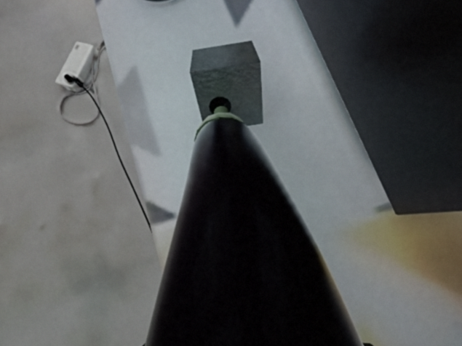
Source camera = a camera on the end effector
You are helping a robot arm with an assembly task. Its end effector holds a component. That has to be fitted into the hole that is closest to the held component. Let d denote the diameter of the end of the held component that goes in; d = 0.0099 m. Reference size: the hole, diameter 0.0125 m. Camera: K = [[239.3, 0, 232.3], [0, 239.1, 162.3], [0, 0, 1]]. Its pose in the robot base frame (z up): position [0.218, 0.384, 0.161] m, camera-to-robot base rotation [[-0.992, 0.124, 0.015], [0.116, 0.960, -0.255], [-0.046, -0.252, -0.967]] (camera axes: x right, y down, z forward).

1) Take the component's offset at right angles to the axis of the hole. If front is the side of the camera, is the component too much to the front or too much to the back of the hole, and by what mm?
Too much to the back, 2.8 mm.

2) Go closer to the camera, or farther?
Closer.

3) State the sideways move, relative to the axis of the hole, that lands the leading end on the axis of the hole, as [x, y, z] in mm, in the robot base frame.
[0.2, -1.5, 2.4]

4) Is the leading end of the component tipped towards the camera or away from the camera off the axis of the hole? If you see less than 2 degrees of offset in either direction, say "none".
none

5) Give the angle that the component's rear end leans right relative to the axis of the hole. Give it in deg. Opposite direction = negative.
-1

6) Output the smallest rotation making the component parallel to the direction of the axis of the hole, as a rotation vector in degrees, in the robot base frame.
[1, 0, 1]

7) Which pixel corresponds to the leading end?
x=221, y=112

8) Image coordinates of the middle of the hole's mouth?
x=220, y=106

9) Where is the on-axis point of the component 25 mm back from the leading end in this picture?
x=222, y=140

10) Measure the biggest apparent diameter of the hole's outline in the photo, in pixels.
22

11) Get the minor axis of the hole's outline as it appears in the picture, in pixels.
19

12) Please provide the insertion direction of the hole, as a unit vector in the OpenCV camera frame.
[-0.08, -0.69, 0.72]

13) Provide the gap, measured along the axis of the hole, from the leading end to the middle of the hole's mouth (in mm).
1.5

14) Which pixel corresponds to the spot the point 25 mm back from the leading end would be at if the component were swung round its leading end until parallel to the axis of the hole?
x=223, y=140

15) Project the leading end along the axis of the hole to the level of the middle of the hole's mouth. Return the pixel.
x=221, y=111
